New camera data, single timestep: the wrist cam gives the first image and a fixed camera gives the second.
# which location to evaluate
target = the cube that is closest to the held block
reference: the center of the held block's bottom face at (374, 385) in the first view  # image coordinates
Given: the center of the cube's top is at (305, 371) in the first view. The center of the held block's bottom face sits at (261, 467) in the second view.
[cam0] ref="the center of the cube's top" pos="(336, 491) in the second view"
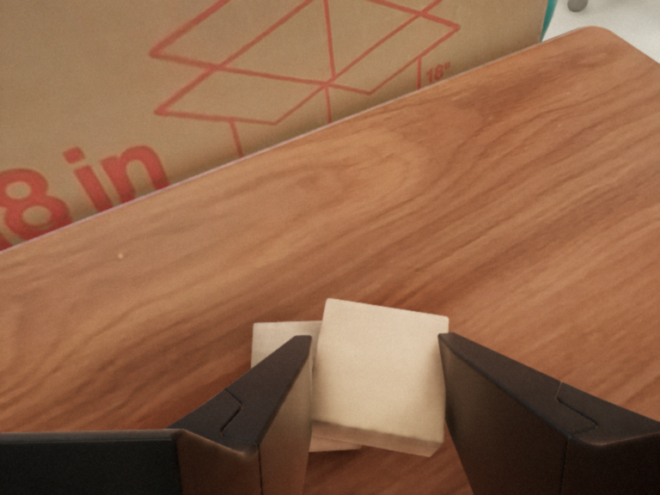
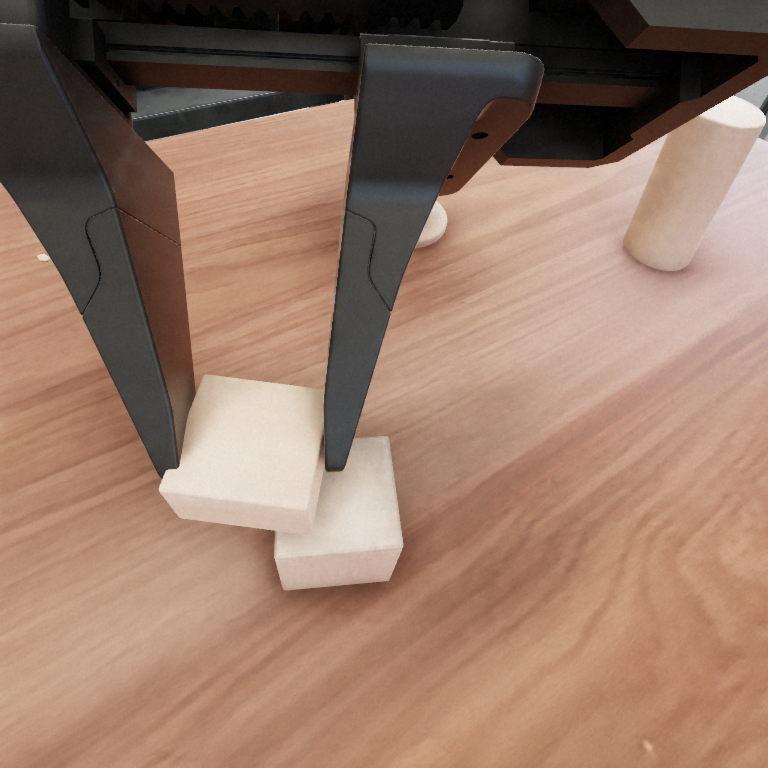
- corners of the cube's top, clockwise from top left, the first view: (252, 321), (357, 317), (365, 429), (246, 433)
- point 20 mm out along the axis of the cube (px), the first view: (300, 343)
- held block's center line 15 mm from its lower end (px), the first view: (379, 364)
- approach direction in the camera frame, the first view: [0.01, 0.54, 0.84]
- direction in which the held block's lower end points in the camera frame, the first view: [0.01, 0.56, 0.83]
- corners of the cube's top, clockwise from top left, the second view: (276, 440), (389, 434), (404, 547), (273, 558)
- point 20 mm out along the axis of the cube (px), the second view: (337, 450)
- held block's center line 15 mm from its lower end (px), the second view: (252, 436)
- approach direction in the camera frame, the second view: [-0.08, 0.59, 0.80]
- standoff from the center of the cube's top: 3.8 mm
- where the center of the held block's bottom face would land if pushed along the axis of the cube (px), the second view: (262, 475)
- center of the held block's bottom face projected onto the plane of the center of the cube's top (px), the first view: (373, 390)
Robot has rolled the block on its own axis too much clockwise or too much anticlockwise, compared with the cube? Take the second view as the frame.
clockwise
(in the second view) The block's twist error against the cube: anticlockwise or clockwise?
The twist error is clockwise.
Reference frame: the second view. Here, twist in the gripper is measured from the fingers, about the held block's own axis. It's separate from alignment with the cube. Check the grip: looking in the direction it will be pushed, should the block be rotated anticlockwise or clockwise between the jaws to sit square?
It should be rotated anticlockwise between the jaws.
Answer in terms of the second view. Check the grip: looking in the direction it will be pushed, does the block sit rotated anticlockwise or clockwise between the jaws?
It sits rotated clockwise between the jaws.
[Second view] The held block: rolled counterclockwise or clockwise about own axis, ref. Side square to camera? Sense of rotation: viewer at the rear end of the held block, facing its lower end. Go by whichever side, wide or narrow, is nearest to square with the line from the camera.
clockwise
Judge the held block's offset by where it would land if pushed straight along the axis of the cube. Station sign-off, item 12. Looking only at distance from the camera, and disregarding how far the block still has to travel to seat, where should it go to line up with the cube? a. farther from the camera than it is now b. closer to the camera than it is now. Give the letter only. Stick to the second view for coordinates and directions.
b
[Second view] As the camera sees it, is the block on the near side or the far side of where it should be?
the far side
